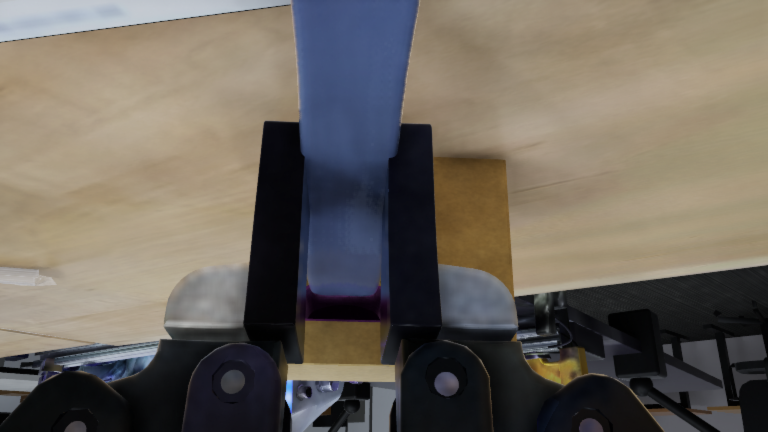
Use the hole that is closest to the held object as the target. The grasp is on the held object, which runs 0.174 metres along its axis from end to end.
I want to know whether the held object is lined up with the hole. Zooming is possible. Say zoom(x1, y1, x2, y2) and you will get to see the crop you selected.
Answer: zoom(240, 210, 420, 390)
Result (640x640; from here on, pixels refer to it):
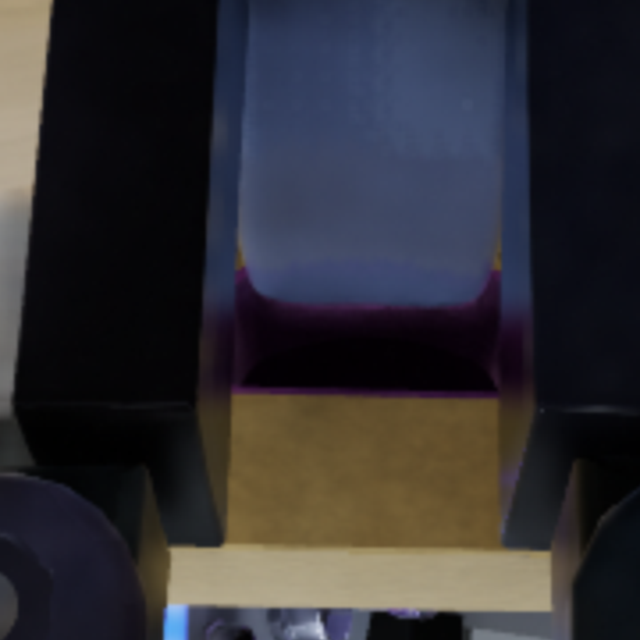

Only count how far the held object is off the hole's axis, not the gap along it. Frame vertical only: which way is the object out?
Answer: Toward the top

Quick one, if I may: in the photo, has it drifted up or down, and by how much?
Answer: Up, 2 mm

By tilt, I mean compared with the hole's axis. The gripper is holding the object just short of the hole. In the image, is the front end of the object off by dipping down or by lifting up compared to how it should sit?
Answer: down

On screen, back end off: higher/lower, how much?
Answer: Higher, 7°

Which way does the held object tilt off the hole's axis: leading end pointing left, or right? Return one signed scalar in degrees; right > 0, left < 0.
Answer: 0
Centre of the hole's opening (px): (372, 319)
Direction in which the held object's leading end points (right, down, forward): [-0.07, 0.46, 0.88]
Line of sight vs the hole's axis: 13°

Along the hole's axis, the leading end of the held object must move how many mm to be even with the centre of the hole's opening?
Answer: Unclear from nearly end-on: roughly 0 to 13 mm. A side view would settle it.
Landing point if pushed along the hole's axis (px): (367, 299)
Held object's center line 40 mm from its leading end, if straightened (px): (372, 132)
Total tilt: 7°
